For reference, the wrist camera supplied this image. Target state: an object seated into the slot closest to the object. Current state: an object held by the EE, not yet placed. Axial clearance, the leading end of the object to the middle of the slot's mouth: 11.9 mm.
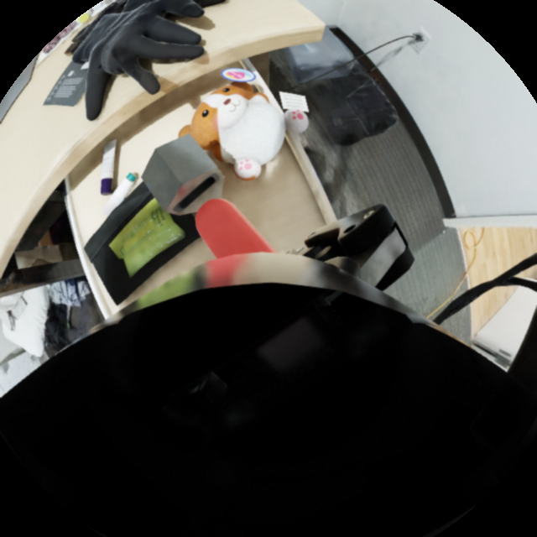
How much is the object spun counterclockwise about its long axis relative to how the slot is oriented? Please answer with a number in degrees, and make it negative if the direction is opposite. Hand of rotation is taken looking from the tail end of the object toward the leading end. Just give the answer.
15
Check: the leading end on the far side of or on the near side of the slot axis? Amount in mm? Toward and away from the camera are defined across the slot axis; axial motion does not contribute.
Can't tell exactly from this view: probably between 1 mm to the far side and 11 mm to the far side. I'd look again from closer, or from another side.
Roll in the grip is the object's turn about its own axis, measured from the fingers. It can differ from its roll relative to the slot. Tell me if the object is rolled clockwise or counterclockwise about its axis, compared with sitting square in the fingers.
counterclockwise
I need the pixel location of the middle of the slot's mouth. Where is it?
[196, 193]
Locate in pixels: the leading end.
[204, 205]
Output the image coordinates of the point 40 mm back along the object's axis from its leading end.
[235, 243]
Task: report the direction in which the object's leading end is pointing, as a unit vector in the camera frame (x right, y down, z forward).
[-0.62, -0.78, -0.12]
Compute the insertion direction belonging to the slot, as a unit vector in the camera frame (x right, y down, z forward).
[-0.62, -0.78, -0.10]
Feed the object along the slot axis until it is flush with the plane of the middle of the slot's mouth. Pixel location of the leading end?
[196, 194]
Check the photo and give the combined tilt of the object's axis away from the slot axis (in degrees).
1 deg
